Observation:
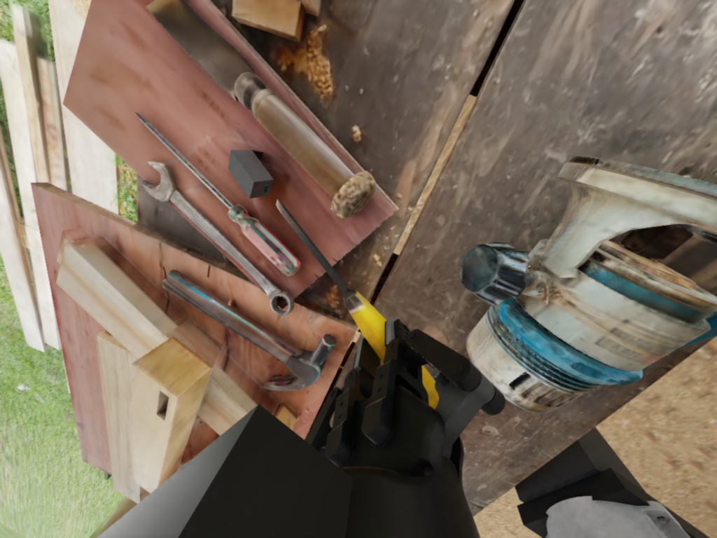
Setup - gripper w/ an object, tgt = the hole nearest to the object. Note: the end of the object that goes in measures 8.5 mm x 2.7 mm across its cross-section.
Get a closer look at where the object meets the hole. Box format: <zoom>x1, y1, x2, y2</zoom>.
<zoom>230, 140, 330, 240</zoom>
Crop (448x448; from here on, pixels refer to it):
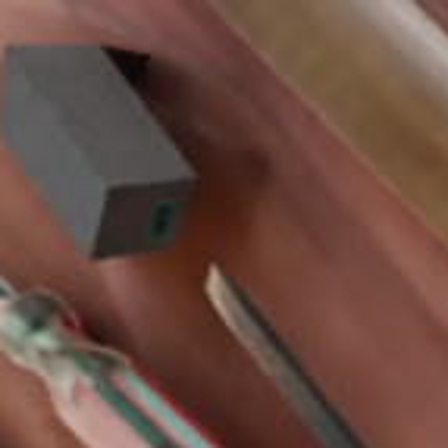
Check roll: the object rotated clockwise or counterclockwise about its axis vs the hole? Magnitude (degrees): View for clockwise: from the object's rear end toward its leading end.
Can't tell exactly from this view: probably between 9 degrees clockwise and 21 degrees counterclockwise. I'd look again from closer, or from another side.
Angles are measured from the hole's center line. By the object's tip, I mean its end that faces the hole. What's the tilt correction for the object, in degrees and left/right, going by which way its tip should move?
2° right
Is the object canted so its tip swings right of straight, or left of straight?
Left
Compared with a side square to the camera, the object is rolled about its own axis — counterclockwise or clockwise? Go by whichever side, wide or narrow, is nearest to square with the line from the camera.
clockwise
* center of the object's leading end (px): [210, 275]
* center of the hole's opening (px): [160, 221]
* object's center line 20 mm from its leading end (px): [264, 345]
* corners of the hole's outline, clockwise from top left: [157, 205], [174, 203], [163, 236], [147, 239]
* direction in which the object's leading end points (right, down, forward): [-0.62, -0.78, 0.10]
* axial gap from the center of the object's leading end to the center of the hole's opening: 16 mm
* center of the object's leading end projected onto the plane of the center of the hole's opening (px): [170, 221]
